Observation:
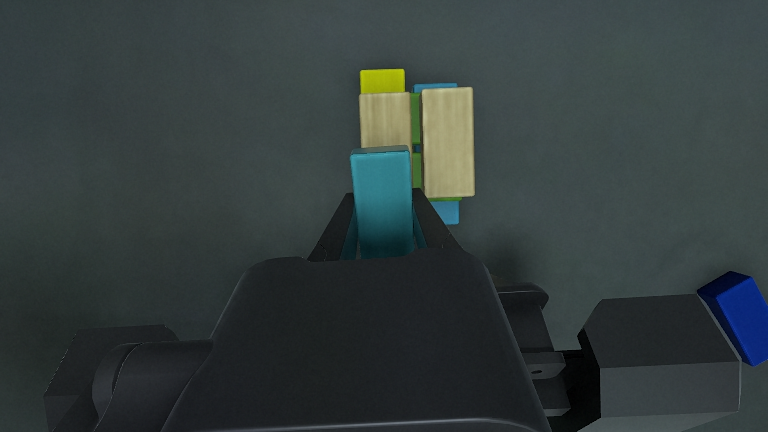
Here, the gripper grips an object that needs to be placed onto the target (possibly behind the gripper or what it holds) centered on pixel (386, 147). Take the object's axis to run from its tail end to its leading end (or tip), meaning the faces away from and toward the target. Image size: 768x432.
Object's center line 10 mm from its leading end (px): (384, 208)
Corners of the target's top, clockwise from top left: (357, 92), (410, 90), (414, 201), (363, 203)
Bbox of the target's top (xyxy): [357, 90, 414, 203]
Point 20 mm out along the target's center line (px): (387, 145)
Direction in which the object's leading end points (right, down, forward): [0.01, -0.36, 0.93]
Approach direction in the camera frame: [0.00, -0.12, 0.99]
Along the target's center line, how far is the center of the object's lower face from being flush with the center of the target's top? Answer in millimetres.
Can't tell exactly from nearly end-on: roughly 3 to 23 mm. A look from the side would help.
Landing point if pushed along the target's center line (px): (384, 200)
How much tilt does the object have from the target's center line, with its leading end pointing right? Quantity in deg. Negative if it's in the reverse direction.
1
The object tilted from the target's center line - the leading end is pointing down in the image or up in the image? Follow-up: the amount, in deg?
14° up
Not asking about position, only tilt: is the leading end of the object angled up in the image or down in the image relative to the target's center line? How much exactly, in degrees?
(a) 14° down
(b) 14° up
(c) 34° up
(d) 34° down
b
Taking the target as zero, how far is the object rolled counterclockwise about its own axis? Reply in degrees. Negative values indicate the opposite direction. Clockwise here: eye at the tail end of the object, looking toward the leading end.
2
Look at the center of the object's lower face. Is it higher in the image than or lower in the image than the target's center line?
Lower
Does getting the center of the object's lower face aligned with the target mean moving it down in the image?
No
